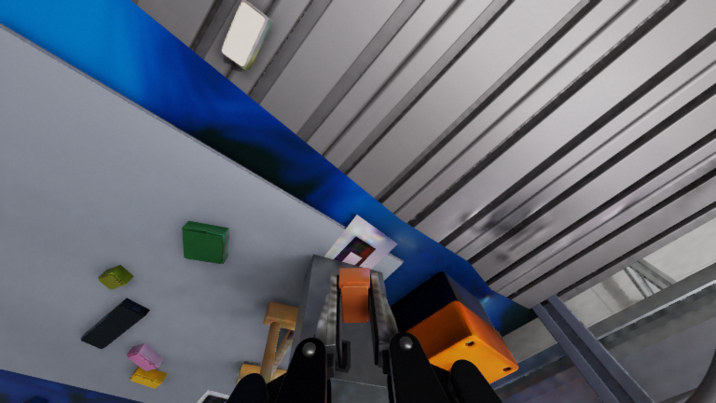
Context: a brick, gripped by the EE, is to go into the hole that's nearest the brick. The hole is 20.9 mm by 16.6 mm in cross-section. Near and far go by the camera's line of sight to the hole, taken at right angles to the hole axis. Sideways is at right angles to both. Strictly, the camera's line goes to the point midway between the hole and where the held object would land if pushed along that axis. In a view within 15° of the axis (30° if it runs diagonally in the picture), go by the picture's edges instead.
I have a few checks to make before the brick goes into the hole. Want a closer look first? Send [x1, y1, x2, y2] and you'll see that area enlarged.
[270, 253, 420, 403]
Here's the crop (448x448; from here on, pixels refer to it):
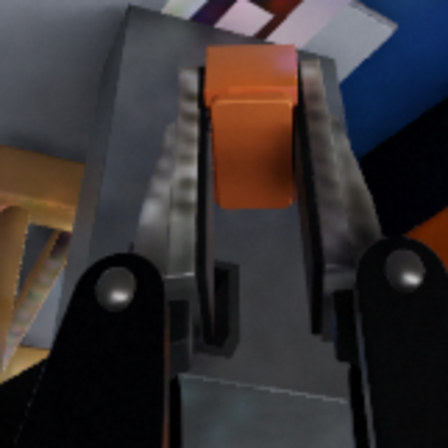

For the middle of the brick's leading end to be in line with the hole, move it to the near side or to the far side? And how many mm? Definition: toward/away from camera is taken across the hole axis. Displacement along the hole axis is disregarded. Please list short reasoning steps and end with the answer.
Leading end at x=255, y=185, hole at x=183, y=299
Gap along the axis ≈ 36.9 mm
Pushed straight in, it lands at x=192, y=293
Its miss has a component of 9.8 px to the far side
Scale that way ≈ 4.4 px/mm
Offset = 9.8 / 4.4 = 2.2 mm
=> Near side, 2.2 mm

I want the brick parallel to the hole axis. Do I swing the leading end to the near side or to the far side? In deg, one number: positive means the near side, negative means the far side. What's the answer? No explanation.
13

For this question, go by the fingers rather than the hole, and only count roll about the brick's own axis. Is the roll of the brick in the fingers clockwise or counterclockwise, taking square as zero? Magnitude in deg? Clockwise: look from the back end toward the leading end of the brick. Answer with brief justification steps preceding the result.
Across its leading end, its midline runs from x=214, y=186 to x=296, y=184
Square in the fingers, that would run from x=214, y=187 to x=296, y=182
So it's rolled about 2° clockwise
=> Clockwise, 2 deg

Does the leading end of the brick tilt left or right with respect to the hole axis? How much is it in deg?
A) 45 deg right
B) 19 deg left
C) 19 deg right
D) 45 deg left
C
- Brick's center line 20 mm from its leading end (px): x=252, y=116
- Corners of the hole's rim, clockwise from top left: x=139, y=252, x=229, y=270, x=229, y=348, x=131, y=331
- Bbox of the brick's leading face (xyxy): [213, 158, 296, 213]
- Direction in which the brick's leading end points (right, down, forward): [0.02, 0.85, 0.53]
